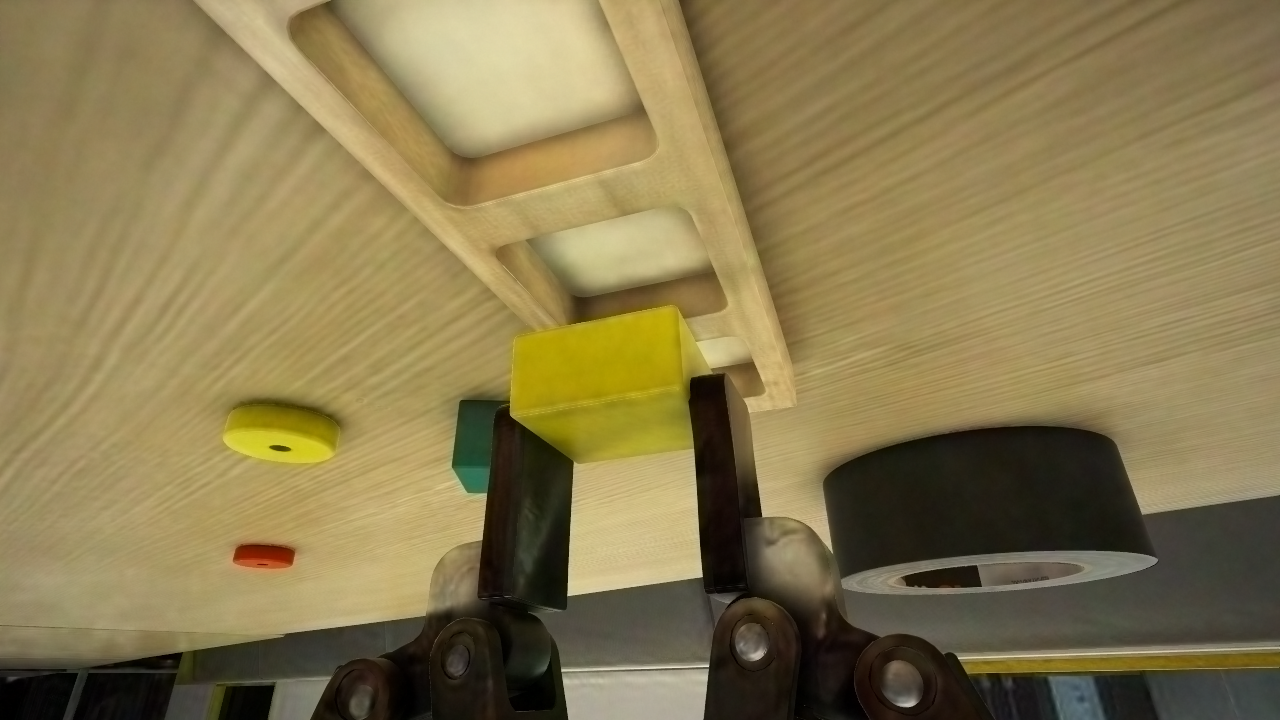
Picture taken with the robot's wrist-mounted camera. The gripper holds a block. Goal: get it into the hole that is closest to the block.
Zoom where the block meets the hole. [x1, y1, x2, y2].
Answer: [380, 0, 840, 460]
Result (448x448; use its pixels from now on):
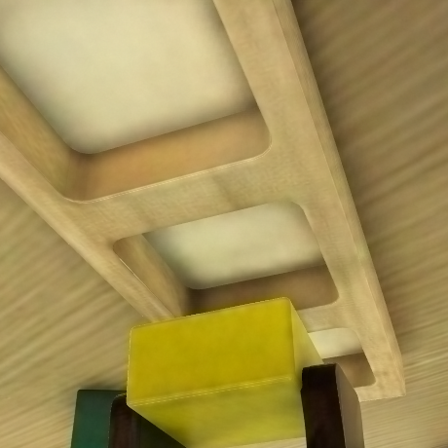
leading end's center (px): (233, 345)
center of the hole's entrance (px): (233, 275)
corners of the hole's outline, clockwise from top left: (104, 242), (297, 197), (342, 303), (187, 331)
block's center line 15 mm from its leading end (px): (235, 413)
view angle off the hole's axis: 56°
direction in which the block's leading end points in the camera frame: [-0.03, -0.89, 0.45]
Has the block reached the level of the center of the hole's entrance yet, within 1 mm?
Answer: no
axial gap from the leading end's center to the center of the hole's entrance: 16.1 mm
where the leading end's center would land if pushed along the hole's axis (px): (233, 279)
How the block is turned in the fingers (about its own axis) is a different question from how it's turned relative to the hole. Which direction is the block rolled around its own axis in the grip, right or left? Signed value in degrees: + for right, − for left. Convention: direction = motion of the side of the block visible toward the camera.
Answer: 2
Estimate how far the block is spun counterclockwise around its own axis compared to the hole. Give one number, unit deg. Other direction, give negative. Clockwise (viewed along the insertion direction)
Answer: -1
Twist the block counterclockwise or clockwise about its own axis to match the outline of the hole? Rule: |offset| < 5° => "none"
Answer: none
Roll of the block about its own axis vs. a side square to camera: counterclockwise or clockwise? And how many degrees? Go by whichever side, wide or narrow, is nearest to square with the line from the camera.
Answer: counterclockwise, 19°
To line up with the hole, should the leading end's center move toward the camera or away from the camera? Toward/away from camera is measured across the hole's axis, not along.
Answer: toward
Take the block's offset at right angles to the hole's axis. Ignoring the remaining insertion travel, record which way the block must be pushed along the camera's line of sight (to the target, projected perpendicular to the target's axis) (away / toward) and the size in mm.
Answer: Toward, 1.6 mm
